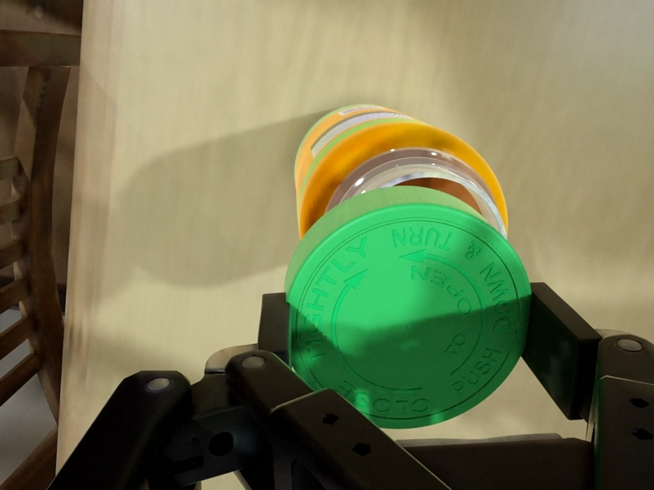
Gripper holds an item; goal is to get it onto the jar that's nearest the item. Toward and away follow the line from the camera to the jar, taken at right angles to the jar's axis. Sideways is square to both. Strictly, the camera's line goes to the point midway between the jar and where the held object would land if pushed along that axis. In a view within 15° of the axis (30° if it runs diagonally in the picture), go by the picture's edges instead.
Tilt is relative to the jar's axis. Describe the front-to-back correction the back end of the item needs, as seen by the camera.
Leaning toward the camera
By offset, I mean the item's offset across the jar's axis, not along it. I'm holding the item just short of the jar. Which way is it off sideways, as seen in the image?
Left.
